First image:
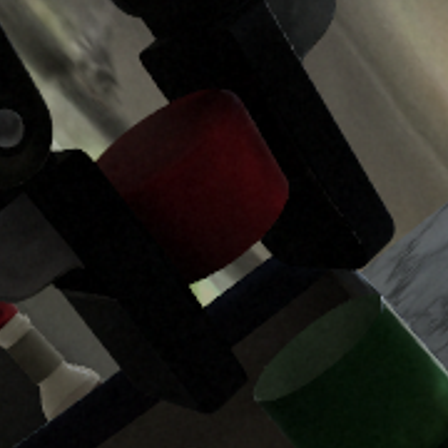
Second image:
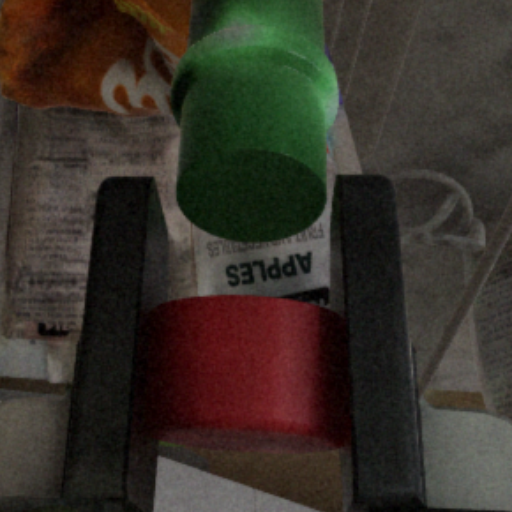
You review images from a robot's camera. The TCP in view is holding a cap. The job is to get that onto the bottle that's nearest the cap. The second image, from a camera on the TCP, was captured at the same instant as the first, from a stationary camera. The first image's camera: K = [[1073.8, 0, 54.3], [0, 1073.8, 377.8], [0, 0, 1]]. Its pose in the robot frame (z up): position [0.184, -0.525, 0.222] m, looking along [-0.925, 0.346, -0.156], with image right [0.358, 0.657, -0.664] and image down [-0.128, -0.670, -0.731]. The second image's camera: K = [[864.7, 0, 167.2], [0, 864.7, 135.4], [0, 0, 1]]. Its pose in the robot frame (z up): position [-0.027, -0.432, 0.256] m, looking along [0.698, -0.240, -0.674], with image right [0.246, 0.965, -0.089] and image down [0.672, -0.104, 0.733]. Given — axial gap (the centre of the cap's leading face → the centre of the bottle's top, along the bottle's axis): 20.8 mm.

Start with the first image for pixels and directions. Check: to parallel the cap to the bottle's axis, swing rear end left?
Yes
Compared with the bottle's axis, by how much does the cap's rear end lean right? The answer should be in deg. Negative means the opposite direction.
6
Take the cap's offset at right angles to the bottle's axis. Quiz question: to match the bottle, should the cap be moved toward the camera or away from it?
Toward it
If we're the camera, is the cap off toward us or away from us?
away from us
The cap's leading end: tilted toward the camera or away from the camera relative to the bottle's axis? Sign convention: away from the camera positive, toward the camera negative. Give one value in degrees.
16
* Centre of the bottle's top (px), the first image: (315, 347)
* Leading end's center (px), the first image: (207, 230)
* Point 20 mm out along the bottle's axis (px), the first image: (218, 232)
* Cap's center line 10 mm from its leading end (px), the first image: (167, 170)
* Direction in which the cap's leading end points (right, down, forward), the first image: [0.57, 0.70, 0.43]
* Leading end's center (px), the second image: (245, 320)
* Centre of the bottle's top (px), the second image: (250, 199)
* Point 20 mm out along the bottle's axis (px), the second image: (246, 324)
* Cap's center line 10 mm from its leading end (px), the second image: (243, 405)
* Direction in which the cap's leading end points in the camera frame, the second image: [0.07, -0.90, 0.43]
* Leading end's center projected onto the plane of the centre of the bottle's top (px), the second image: (249, 188)
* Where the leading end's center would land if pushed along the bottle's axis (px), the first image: (307, 348)
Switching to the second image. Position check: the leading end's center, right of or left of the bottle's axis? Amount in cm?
0.0 cm
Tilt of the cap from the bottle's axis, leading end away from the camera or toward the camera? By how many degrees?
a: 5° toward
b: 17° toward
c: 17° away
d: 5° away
b
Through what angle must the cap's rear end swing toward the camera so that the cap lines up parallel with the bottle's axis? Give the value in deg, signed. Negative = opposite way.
17
